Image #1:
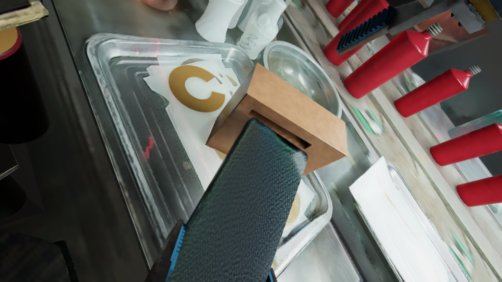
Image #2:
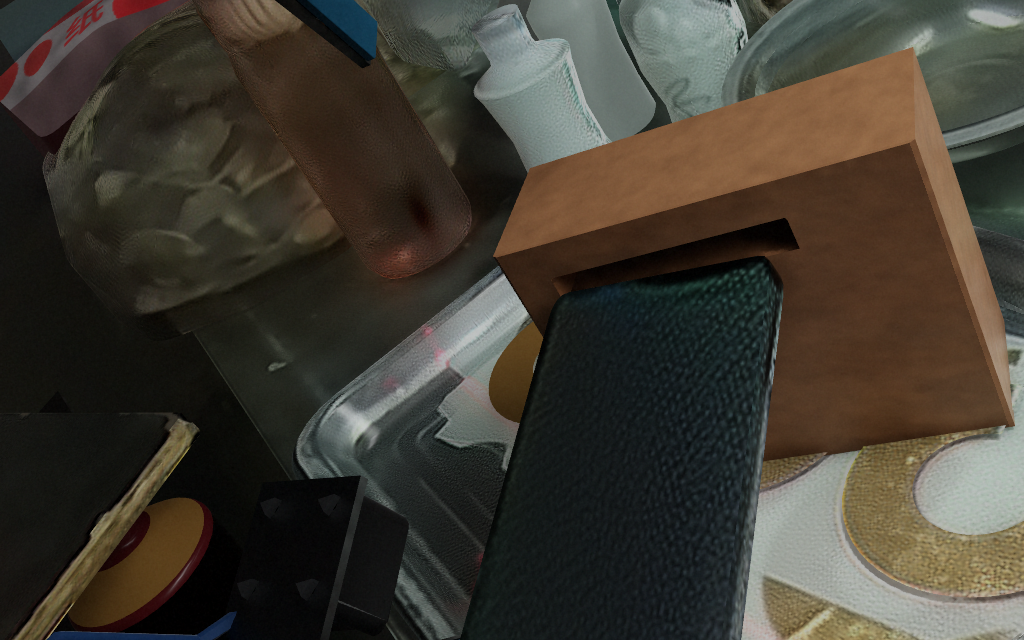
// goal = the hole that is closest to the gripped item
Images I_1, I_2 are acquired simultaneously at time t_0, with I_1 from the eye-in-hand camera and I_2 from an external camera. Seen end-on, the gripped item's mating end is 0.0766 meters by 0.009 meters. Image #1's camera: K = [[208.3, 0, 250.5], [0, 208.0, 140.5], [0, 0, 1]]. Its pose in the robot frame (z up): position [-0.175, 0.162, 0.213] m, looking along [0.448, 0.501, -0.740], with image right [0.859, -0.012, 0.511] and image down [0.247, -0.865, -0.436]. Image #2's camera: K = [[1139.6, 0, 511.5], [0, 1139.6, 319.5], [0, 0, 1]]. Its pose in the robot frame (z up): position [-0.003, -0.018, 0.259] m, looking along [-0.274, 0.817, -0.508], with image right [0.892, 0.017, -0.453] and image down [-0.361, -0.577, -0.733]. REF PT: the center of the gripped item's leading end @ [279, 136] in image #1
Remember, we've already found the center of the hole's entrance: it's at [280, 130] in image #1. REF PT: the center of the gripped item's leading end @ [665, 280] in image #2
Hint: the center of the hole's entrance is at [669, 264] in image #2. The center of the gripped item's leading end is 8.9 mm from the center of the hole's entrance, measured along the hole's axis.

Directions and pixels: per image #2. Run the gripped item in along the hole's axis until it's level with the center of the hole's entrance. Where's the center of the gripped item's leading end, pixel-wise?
[669, 263]
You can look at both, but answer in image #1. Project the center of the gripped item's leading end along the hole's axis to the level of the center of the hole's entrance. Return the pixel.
[280, 130]
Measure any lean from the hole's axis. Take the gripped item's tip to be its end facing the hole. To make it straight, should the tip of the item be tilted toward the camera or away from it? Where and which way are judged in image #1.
The tip should be tilted 8° away from the camera.
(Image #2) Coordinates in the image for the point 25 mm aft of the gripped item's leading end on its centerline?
[650, 348]
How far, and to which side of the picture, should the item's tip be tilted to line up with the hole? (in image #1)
13° to the left
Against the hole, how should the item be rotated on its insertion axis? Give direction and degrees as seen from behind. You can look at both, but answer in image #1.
Clockwise 3°
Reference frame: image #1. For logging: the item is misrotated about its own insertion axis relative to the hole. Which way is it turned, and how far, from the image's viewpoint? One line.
counterclockwise 3 degrees
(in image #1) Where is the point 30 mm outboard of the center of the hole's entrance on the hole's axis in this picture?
[276, 153]
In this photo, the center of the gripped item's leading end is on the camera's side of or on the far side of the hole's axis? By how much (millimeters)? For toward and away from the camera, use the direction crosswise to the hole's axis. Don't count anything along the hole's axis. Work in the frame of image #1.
0.3 mm to the camera's side
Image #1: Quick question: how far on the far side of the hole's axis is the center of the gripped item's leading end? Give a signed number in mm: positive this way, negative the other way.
-0.3
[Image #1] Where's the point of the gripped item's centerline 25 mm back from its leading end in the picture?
[270, 156]
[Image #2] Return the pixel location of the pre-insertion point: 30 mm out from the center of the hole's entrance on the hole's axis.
[654, 327]
